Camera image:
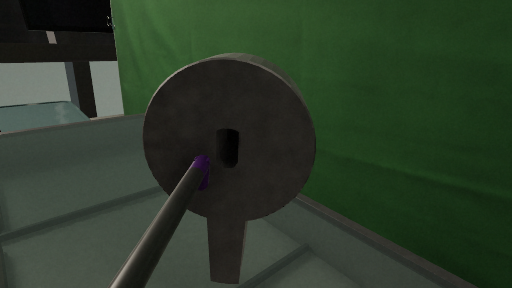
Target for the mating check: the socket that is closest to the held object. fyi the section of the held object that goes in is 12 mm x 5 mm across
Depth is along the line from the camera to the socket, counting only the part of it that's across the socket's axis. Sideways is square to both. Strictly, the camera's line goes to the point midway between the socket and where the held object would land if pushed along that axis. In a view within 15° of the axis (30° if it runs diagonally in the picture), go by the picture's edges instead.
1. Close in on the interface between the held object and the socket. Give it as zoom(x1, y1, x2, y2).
zoom(100, 110, 270, 280)
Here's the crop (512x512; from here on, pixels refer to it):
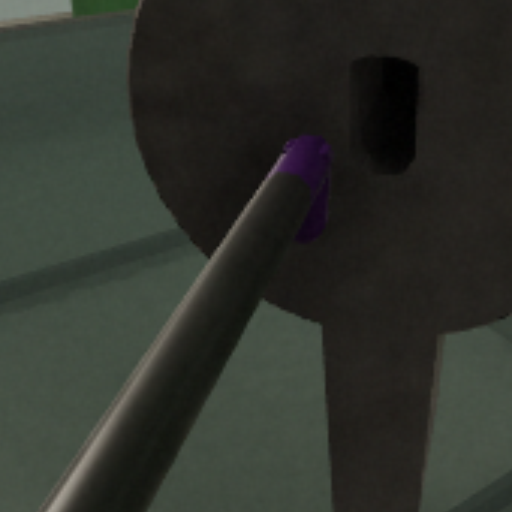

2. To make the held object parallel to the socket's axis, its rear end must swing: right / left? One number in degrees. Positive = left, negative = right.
0

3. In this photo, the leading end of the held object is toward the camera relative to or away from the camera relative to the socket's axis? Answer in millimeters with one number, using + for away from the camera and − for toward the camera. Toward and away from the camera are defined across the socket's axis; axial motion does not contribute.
8.4

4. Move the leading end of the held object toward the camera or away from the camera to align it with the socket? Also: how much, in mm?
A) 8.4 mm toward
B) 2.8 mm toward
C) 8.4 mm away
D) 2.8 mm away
A

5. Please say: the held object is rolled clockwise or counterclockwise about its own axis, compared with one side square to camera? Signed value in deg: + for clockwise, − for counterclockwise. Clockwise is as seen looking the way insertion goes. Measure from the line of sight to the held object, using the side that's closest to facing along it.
-24

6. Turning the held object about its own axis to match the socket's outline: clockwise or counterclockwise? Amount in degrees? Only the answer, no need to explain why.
Counterclockwise, 3 degrees

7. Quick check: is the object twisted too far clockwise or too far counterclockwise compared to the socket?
clockwise

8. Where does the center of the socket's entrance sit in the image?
(383, 116)

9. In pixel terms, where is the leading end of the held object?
(311, 180)

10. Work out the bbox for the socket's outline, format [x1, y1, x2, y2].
[349, 55, 418, 175]

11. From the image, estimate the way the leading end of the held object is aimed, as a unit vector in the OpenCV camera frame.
[0.08, -0.35, 0.93]

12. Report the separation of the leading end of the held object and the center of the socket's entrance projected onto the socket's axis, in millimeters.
6.3 mm

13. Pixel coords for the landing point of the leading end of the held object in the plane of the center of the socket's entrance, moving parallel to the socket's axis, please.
(324, 158)
